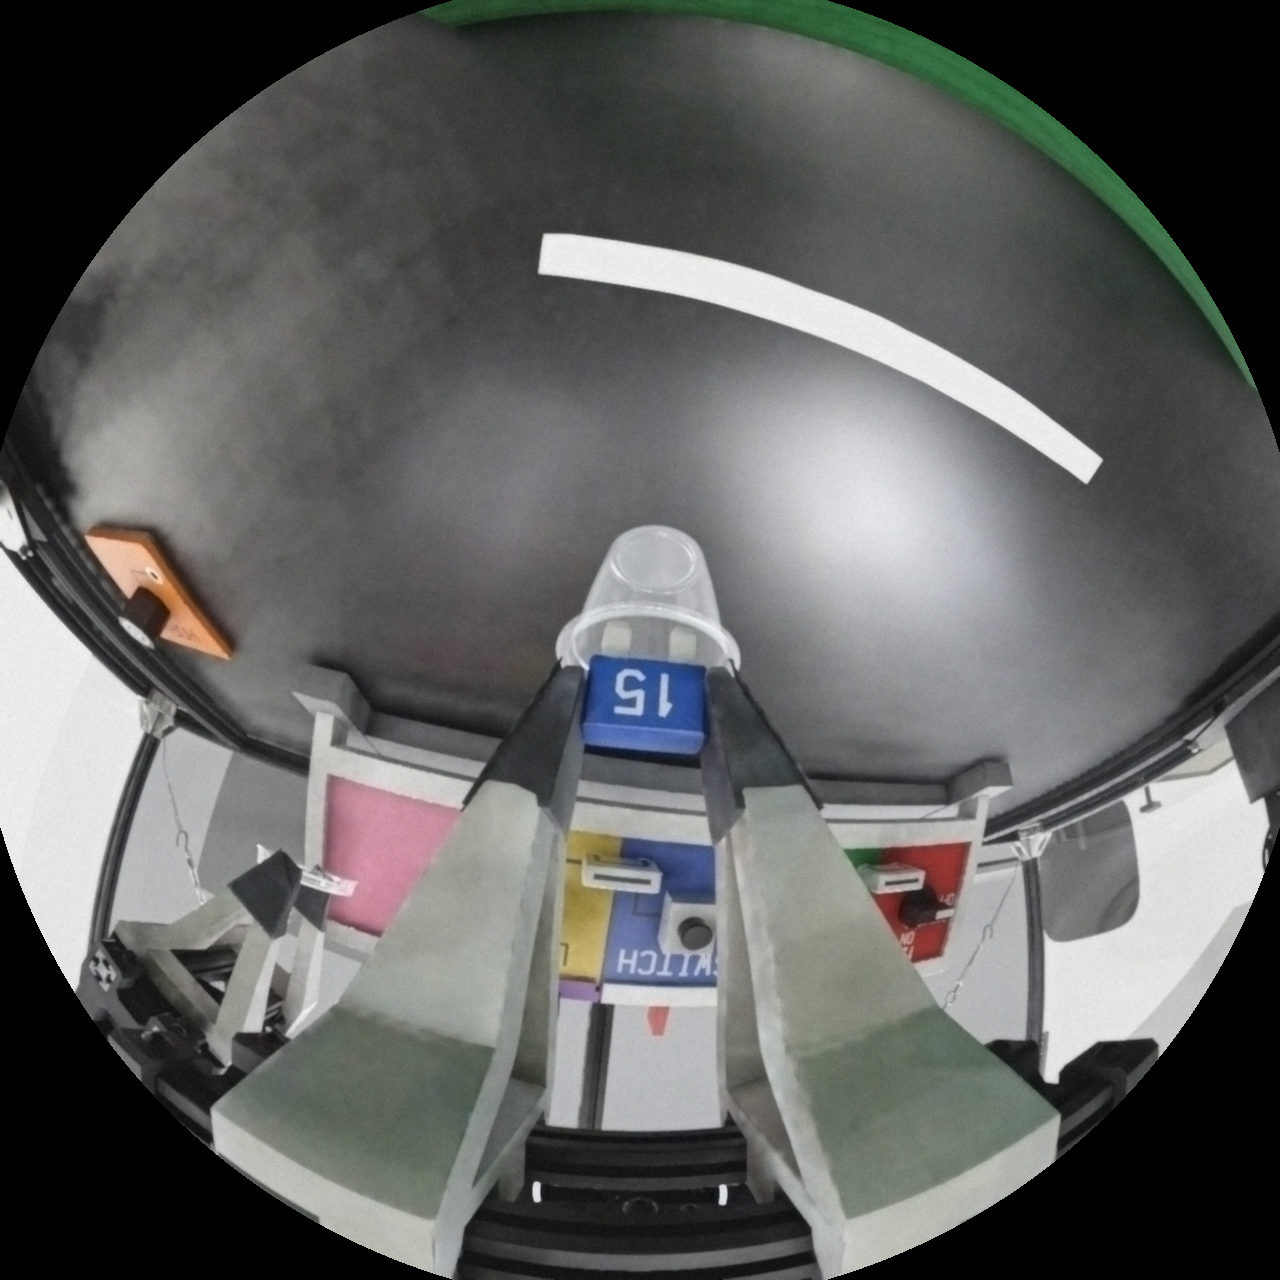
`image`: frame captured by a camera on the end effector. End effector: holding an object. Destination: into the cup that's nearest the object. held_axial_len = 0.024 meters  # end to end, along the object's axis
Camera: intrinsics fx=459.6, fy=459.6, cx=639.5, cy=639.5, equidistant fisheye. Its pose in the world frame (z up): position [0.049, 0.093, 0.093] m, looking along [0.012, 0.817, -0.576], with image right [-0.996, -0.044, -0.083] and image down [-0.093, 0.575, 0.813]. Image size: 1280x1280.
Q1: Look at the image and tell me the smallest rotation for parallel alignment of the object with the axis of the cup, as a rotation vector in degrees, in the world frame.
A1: [0, 0, 0]
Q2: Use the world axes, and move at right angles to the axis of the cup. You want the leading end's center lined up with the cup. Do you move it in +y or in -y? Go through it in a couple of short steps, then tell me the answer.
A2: Move right ≈ -0.1 mm, along [-1.00, -0.01, 0.00]
Move away from the camera ≈ 23.4 mm, along [-0.01, 1.00, 0.00]
y: -0.1 × -0.01 + 23.4 × 1.0 = 23.4 mm
Answer: +y
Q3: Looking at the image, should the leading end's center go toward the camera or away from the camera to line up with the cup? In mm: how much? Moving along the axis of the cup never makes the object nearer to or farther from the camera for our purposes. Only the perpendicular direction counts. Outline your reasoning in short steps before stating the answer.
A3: Leading end at [651, 623], cup at [647, 666]
Gap along the axis ≈ 5.2 mm
Pushed straight in, it lands at [653, 602]
Its miss has a component of 63.4 px toward the camera
Scale that way ≈ 2.71 px/mm
Offset = 63.4 / 2.71 = 23.4 mm
Answer: Away, 23.4 mm
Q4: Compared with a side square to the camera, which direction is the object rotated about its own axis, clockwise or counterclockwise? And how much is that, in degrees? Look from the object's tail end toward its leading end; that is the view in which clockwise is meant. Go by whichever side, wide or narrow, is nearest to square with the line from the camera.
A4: Clockwise, 2°
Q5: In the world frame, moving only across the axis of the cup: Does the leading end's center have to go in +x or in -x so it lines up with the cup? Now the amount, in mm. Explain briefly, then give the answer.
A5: Move right ≈ -0.1 mm, along [-1.00, -0.01, 0.00]
Move away from the camera ≈ 23.4 mm, along [-0.01, 1.00, 0.00]
x: -0.1 × -1.0 + 23.4 × -0.01 = -0.1 mm
Answer: -x, 0.1 mm
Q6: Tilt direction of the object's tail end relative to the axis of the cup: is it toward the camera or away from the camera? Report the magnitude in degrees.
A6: 0°
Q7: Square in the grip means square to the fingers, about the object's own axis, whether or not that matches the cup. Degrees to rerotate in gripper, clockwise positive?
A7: -3°
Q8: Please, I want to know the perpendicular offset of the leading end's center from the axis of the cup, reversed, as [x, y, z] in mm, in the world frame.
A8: [-0.2, 23.4, 0.0]
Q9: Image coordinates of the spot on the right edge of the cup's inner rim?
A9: [725, 672]
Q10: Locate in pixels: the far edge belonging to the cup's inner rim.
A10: [643, 702]
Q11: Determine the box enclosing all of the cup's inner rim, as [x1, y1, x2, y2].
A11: [568, 617, 726, 703]
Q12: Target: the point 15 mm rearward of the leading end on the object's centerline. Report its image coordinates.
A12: [645, 694]
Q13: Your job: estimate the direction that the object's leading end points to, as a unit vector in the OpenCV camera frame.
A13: [0.08, -0.81, 0.58]
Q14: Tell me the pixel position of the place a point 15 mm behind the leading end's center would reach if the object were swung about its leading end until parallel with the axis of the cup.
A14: [645, 694]
